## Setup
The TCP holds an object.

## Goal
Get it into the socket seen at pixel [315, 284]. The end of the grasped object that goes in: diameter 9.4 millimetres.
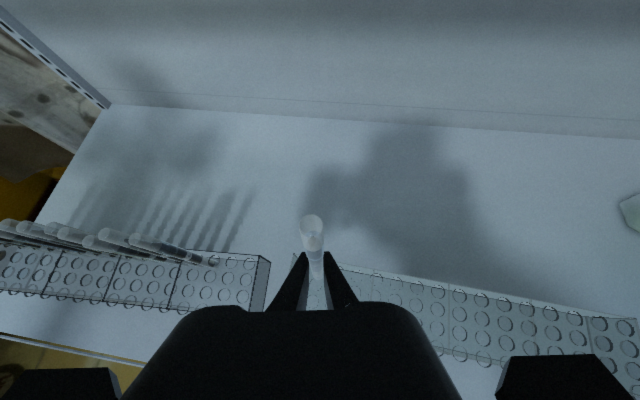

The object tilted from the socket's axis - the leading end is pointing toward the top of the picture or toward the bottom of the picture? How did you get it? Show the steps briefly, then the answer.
Leading end at (318, 274)
50 mm back along its center line: (316, 263)
If it were straight, that would be at (311, 266)
The difference has a component of 2.3 px toward the top of the picture
At about 1.49 px/mm, that's 2.3 / 1.49 = 1.5 mm
Its back end leans asin(1.5 / 50) = 2° that way, so its leading end points toward the bottom of the picture
=> Down

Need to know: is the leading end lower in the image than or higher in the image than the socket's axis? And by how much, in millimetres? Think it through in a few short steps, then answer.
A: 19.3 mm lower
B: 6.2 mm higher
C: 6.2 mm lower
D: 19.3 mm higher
Leading end at (318, 274), socket at (315, 284)
Gap along the axis ≈ 28.2 mm
Pushed straight in, it lands at (321, 277)
Its miss has a component of 6.7 px toward the top of the picture
Scale that way ≈ 1.08 px/mm
Offset = 6.7 / 1.08 = 6.2 mm
=> B

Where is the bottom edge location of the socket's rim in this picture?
(315, 291)

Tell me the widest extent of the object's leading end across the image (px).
11 px

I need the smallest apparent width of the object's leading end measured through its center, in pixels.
11 px

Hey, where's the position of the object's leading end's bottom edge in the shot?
(318, 280)

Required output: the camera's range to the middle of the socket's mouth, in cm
25.3 cm

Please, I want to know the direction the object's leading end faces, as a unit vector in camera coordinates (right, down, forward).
[0.02, 0.42, 0.91]

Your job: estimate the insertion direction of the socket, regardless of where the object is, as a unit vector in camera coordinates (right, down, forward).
[0.09, 0.39, 0.92]

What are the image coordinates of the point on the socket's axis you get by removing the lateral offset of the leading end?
(312, 282)

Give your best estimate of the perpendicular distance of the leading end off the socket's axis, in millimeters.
8.1 mm
